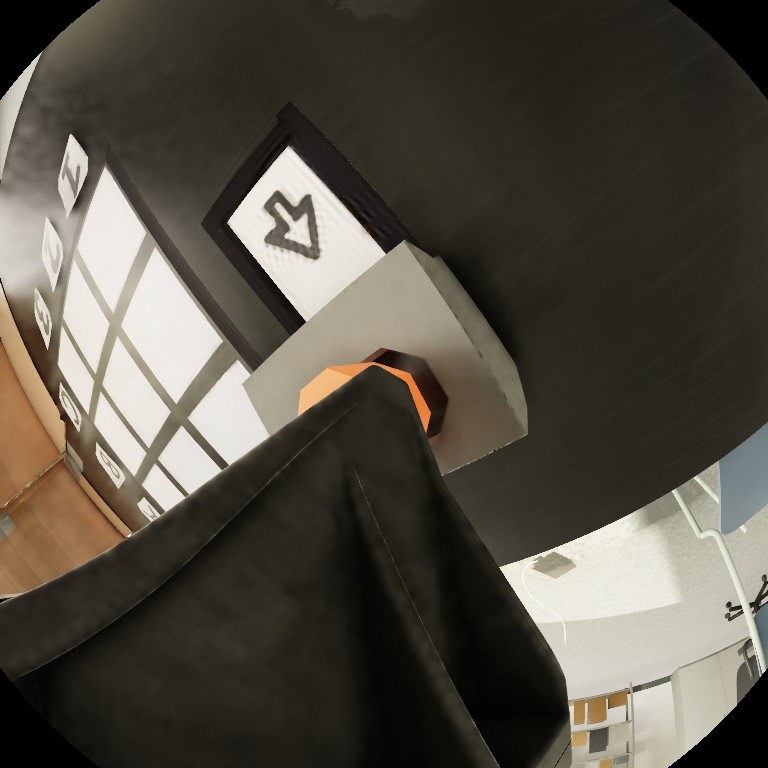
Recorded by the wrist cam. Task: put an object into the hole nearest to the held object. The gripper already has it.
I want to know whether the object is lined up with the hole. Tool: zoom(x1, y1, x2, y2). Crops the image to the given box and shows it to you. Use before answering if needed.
zoom(290, 330, 490, 530)
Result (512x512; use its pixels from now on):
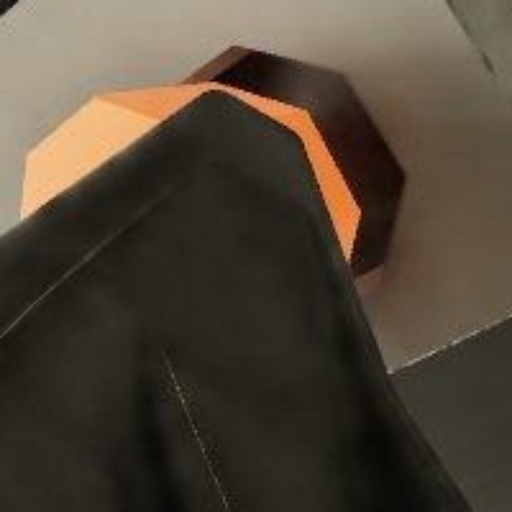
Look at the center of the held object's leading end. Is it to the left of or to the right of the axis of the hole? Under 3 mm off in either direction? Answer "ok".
ok
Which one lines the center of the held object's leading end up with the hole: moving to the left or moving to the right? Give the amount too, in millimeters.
Right, 1.5 mm
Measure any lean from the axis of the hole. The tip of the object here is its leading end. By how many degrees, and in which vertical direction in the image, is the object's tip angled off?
3° down
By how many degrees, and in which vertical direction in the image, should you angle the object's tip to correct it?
3° up
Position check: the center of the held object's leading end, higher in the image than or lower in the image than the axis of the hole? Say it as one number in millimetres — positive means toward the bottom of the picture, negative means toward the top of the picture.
2.5
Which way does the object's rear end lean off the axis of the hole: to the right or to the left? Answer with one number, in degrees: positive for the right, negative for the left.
-10
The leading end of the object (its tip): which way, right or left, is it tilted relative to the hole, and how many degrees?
Right, 10°
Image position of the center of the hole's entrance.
(261, 192)
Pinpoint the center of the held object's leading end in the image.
(237, 219)
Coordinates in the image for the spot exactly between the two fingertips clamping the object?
(134, 190)
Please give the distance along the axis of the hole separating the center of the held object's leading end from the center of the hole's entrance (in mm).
3.7 mm
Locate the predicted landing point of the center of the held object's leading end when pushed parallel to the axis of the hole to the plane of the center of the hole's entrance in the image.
(249, 211)
